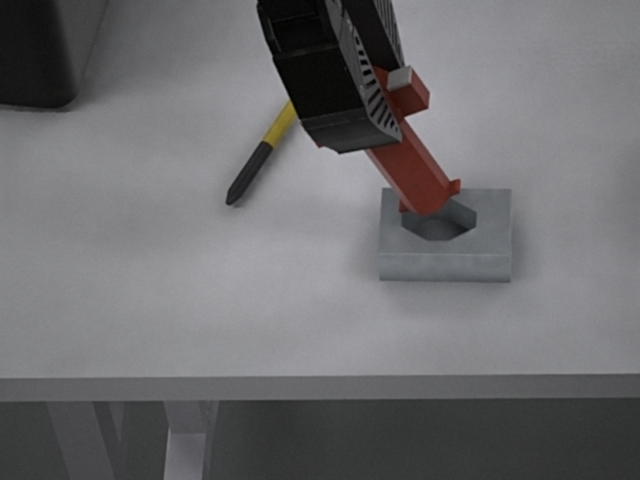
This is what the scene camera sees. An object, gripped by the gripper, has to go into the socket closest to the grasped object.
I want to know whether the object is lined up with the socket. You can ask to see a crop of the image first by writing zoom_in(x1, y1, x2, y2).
zoom_in(370, 110, 510, 250)
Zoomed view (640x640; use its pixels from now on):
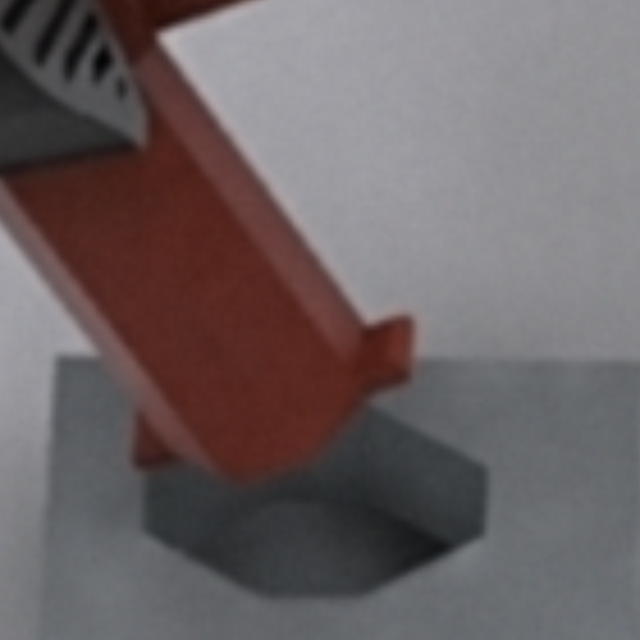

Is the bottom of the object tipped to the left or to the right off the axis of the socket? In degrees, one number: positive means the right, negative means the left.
26

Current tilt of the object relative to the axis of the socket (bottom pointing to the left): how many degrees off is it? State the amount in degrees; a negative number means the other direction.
-26

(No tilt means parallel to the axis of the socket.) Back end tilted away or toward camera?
away

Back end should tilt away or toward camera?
toward

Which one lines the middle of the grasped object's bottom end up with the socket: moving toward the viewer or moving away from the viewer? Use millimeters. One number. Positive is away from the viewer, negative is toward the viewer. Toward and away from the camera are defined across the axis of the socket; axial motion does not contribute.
-2.6

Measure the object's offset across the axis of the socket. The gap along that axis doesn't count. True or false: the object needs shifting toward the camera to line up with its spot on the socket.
True

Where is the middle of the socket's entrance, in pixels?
[314, 499]

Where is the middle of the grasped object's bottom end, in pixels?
[283, 407]

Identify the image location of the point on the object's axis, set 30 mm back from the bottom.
[127, 195]

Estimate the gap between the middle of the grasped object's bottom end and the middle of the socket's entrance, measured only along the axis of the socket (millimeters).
10.9 mm

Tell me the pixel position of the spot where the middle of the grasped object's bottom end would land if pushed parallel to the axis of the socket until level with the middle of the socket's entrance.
[288, 479]

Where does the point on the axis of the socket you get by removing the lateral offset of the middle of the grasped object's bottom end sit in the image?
[310, 427]

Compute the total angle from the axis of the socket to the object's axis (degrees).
27°
